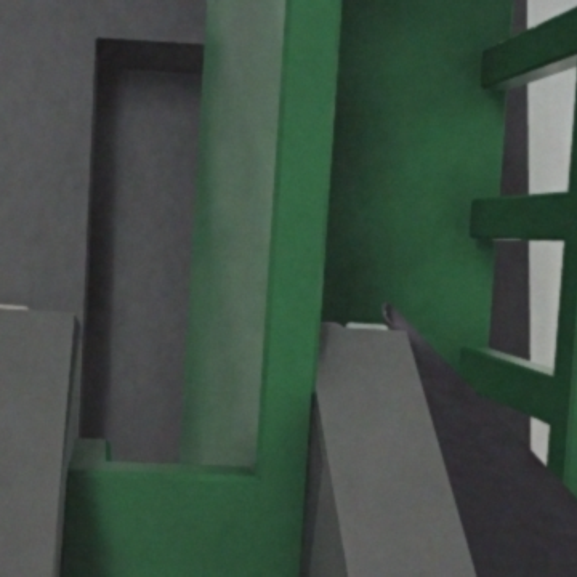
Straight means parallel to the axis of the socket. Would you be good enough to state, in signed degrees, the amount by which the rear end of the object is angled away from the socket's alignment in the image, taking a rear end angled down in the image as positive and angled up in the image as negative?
+10°
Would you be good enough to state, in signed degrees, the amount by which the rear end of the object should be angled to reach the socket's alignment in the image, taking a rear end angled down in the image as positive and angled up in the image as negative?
-10°
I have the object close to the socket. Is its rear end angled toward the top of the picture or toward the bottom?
Bottom
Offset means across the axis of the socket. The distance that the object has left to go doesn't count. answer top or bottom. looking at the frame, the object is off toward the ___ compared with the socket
top
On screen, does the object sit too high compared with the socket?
Yes
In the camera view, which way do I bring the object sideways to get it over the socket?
To the left
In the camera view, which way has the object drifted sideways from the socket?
To the right
